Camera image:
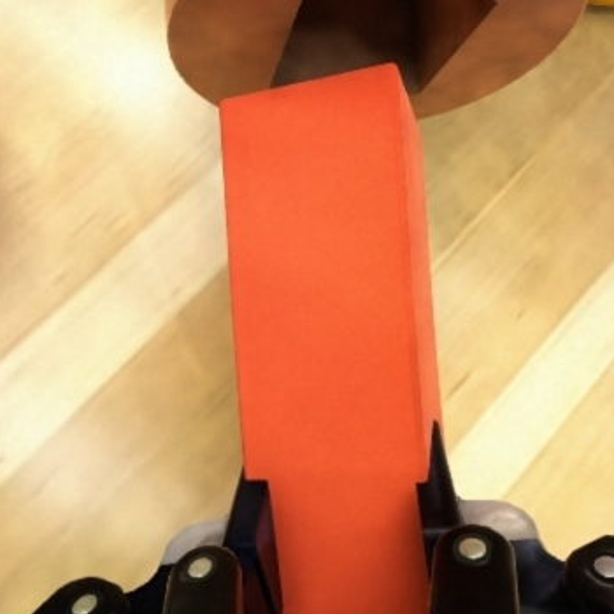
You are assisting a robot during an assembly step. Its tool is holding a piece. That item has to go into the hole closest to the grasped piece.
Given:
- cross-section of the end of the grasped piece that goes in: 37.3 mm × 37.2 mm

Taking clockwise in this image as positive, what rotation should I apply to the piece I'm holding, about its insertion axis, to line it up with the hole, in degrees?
+31.0°
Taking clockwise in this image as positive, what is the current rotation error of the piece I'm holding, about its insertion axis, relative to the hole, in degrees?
-31.0°
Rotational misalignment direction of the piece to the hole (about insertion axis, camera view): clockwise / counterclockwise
counterclockwise
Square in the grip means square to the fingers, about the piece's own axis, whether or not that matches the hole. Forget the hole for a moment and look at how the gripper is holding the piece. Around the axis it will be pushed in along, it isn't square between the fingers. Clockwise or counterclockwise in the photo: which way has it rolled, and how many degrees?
counterclockwise, 7.6 degrees
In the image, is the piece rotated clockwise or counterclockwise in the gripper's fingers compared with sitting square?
counterclockwise
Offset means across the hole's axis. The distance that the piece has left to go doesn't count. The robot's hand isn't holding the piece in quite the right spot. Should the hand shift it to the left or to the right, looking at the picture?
It should shift it to the right.
